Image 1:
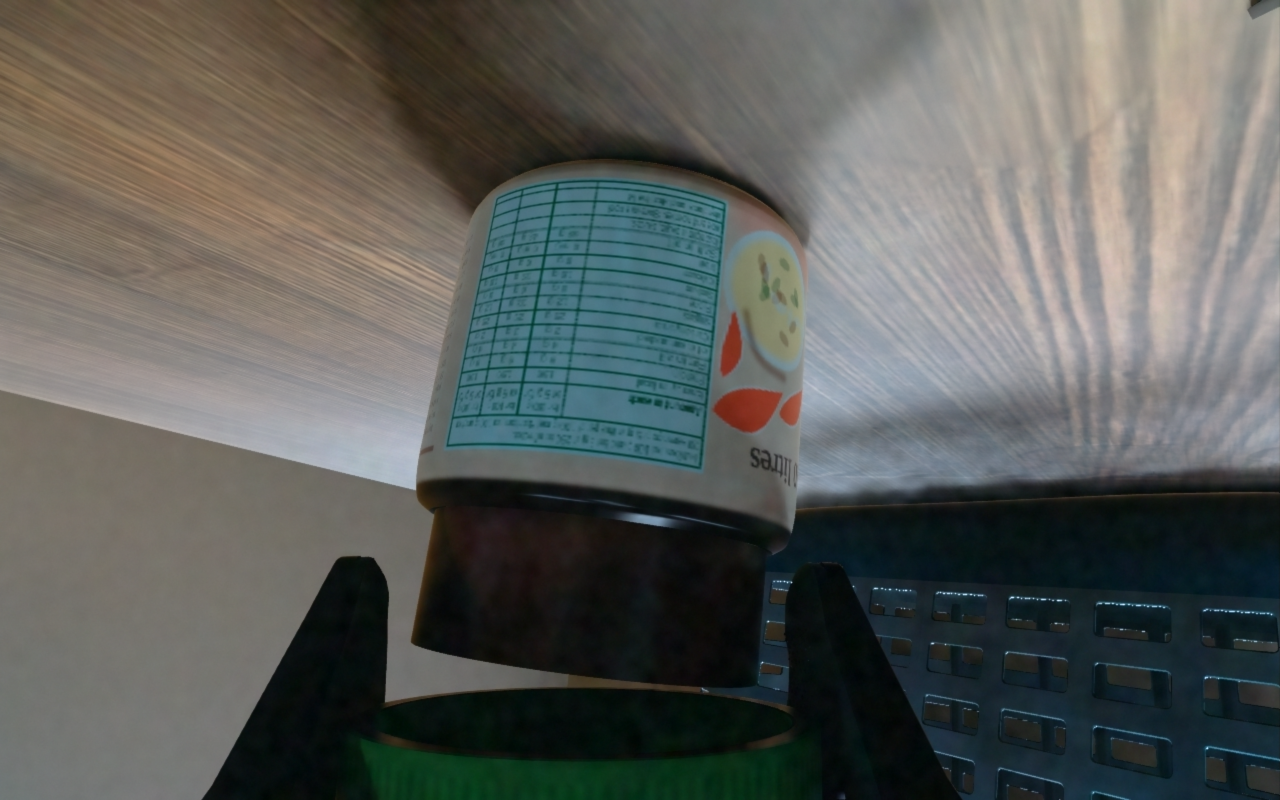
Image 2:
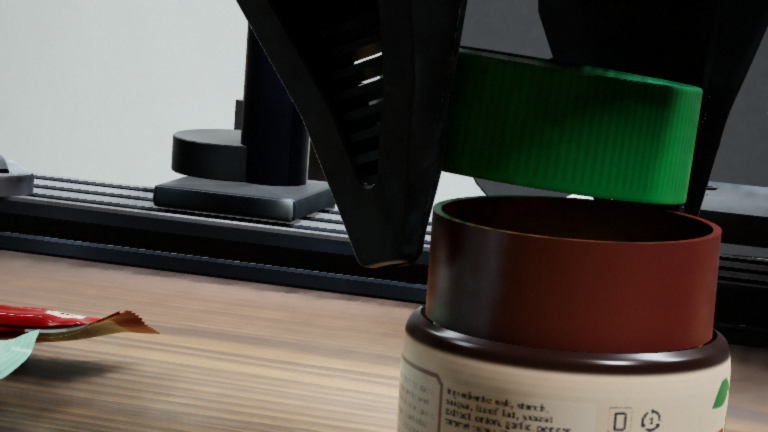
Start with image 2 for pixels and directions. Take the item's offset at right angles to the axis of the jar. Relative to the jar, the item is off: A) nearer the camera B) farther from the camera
B
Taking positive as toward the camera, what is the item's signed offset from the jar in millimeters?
-15.2 mm
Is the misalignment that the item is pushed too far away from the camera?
Yes
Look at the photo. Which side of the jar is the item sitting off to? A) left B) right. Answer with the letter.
A
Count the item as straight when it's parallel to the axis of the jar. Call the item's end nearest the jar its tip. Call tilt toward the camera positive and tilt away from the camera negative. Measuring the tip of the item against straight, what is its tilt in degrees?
+3.6°
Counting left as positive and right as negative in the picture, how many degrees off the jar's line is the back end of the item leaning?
-5.1°
